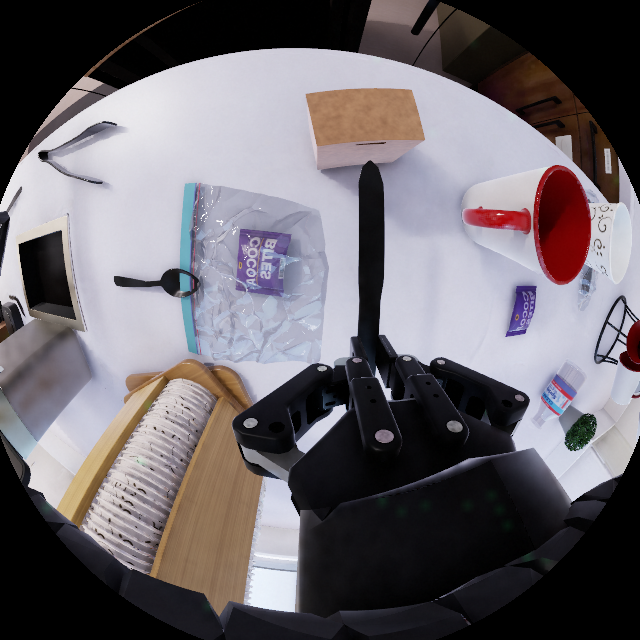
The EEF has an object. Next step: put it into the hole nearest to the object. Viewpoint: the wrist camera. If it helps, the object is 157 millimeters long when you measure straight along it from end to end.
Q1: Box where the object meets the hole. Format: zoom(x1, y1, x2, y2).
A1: zoom(310, 110, 460, 260)
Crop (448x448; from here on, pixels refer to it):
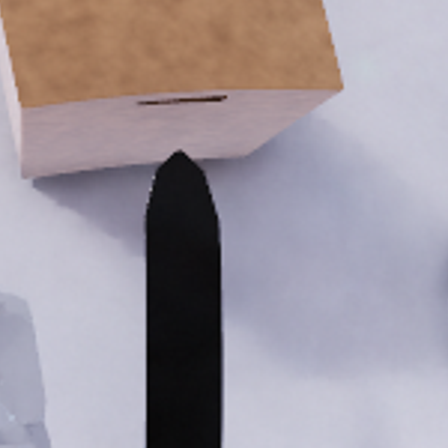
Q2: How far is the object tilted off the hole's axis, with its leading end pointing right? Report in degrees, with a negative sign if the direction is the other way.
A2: 8
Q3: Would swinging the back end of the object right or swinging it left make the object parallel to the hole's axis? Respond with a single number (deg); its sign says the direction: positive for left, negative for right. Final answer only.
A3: -8
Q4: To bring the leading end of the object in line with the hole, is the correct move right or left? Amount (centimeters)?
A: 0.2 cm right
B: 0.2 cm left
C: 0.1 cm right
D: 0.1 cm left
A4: A
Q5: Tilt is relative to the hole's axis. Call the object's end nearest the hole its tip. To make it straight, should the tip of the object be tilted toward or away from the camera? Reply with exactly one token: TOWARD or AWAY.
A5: TOWARD
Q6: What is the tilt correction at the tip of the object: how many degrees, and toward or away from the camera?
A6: 6° toward the camera
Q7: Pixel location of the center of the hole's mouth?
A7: (180, 101)
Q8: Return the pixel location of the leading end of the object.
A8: (179, 150)
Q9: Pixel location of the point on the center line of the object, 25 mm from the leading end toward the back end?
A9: (182, 261)
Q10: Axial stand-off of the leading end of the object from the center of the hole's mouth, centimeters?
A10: 1.1 cm
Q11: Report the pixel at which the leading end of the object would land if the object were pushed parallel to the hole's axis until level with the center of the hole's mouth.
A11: (169, 102)
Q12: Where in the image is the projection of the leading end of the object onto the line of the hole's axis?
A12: (190, 149)
